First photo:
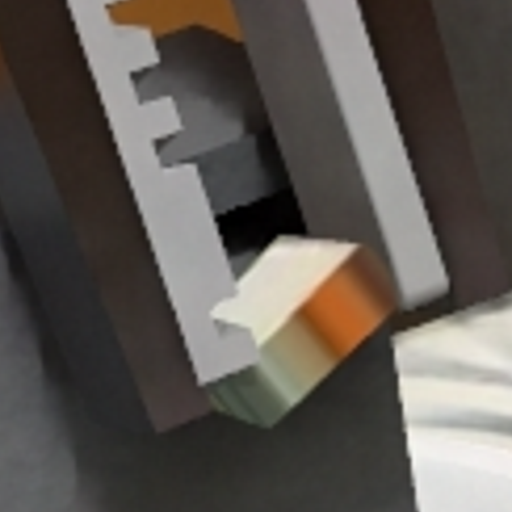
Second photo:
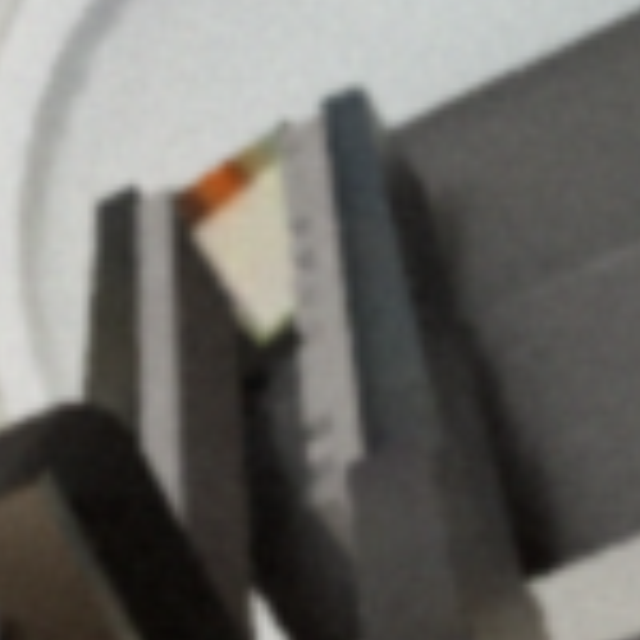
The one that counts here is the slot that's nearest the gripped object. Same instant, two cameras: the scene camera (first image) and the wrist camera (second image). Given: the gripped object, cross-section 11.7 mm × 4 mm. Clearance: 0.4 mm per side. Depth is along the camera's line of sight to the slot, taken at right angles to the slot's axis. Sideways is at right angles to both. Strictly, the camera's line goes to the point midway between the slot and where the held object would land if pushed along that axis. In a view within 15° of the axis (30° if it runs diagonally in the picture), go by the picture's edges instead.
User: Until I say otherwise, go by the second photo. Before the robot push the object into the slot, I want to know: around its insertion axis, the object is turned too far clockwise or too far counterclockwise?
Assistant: Too far counterclockwise
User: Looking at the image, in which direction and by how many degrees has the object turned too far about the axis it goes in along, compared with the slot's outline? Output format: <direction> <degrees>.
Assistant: counterclockwise 23
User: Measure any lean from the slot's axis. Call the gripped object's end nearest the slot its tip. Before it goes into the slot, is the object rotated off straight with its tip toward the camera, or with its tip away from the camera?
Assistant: It's rotated with its tip away from the camera.
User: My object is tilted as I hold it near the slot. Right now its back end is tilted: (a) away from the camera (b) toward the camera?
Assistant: b
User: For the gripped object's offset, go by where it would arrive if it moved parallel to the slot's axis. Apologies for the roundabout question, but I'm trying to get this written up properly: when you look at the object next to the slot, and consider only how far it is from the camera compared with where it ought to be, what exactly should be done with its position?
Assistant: Move it closer to the camera
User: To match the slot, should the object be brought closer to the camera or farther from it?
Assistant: Closer
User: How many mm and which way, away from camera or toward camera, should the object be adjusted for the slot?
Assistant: 2 mm toward the camera.
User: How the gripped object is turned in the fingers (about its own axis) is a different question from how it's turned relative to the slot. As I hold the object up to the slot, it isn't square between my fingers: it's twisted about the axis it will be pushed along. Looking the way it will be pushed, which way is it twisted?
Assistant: Counterclockwise
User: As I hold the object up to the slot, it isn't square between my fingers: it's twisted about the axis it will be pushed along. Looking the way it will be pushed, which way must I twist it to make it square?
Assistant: Clockwise
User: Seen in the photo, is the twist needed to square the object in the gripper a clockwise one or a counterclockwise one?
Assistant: It's a clockwise twist.
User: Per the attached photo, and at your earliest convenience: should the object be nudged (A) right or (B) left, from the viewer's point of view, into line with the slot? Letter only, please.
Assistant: B
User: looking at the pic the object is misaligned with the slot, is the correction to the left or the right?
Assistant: to the left
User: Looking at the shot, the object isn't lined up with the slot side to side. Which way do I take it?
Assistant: Left
